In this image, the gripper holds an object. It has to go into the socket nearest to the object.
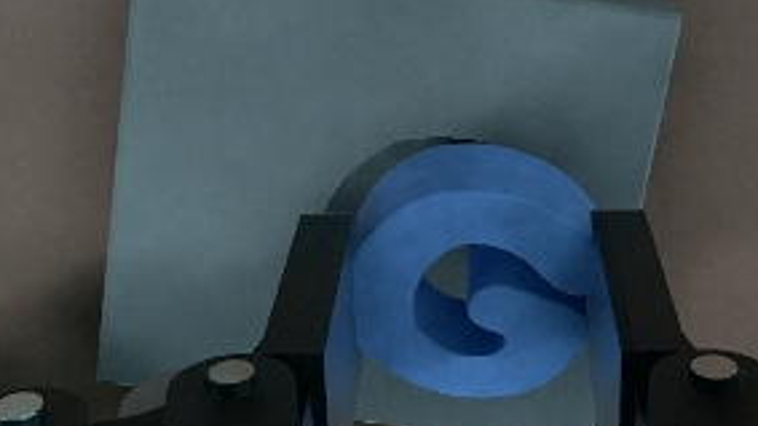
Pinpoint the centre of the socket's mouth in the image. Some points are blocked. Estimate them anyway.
[443, 253]

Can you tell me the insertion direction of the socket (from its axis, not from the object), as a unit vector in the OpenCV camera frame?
[0.03, -0.28, 0.96]

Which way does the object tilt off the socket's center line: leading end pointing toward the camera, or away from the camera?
toward

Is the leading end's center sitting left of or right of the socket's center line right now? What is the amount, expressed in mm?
right, 3.8 mm

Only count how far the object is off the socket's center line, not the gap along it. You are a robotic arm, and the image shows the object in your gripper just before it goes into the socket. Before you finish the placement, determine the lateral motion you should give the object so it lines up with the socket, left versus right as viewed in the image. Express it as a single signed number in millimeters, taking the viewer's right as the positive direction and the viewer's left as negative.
-3.8 mm

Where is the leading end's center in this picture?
[472, 242]

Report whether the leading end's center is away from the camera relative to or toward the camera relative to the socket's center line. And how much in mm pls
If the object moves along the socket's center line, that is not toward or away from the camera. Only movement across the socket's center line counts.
toward, 4.6 mm

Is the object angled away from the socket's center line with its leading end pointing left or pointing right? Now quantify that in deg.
left, 1°

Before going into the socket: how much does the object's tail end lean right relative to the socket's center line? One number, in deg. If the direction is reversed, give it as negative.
1

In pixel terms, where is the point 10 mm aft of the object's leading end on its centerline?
[473, 287]

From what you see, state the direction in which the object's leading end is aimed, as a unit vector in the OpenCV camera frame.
[0.02, -0.47, 0.88]

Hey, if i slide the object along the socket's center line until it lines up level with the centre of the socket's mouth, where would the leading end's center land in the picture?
[472, 222]

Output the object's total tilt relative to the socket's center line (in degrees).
12°
